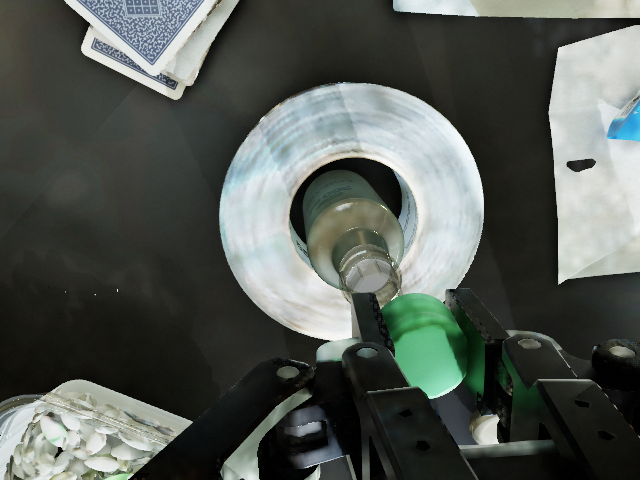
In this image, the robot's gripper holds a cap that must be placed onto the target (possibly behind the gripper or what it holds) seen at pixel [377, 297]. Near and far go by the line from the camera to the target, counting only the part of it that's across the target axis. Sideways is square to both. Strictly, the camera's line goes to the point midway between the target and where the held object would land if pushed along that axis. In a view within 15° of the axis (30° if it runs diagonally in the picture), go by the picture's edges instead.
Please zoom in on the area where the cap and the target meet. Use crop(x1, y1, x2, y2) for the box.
crop(310, 200, 540, 430)
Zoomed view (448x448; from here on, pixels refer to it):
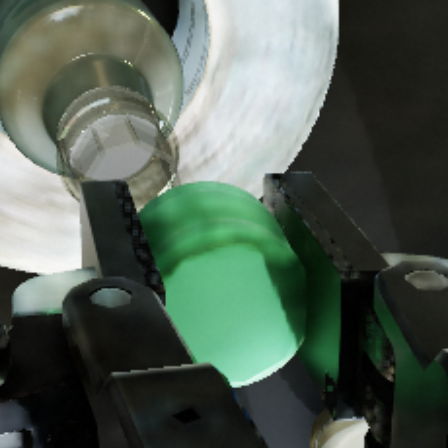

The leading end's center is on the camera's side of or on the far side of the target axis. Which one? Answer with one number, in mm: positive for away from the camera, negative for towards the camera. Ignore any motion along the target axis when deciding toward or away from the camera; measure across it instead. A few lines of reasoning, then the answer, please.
Leading end at [200, 252], target at [131, 189]
Gap along the axis ≈ 38.6 mm
Pushed straight on, it lands at [155, 164]
Its miss has a component of 13.1 px towards the camera
Scale that way ≈ 4.79 px/mm
Offset = 13.1 / 4.79 = 2.7 mm
Final answer: -2.7

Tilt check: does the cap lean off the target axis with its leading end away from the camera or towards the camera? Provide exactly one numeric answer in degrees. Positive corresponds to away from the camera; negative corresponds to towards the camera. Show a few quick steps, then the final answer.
If it were straight, the cap would be seen about 29° from end-on
It's seen about 31° from end-on
Its back end leans 31 - 29 = 2° away from the camera, so its leading end points towards the camera
Final answer: -2

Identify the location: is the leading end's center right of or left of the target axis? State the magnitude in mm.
6.2 mm right
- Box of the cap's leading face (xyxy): [120, 180, 279, 322]
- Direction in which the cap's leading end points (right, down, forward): [-0.05, -0.33, 0.94]
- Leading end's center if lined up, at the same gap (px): [170, 283]
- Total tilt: 3 deg
